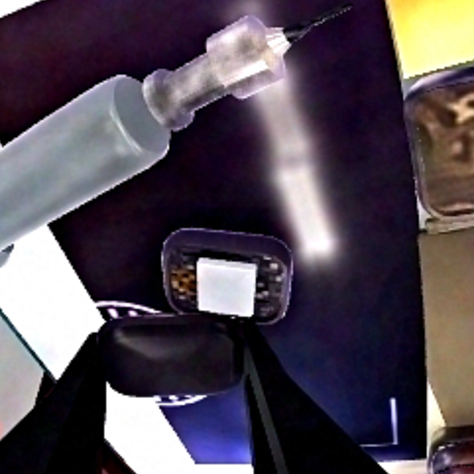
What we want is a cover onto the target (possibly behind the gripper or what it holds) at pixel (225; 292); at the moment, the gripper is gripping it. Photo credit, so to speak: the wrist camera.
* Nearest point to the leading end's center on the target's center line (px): [205, 374]
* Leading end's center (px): [172, 354]

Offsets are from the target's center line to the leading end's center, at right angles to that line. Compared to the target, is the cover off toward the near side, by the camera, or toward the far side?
Toward the near side, 6 mm.

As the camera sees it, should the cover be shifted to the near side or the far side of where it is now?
the far side

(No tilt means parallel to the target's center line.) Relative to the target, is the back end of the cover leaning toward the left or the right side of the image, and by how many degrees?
Toward the right side, 13 degrees

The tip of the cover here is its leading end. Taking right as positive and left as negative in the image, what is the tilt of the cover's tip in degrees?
-13°
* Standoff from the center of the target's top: 35 mm
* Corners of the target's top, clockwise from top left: [195, 262], [256, 270], [252, 319], [197, 311]
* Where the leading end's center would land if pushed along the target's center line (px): [196, 272]

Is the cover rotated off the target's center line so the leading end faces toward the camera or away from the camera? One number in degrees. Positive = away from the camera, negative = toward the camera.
4

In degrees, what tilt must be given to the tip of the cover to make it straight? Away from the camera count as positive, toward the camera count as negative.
-4°

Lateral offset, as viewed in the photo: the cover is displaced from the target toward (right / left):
Left

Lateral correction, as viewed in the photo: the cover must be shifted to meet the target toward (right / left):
Right
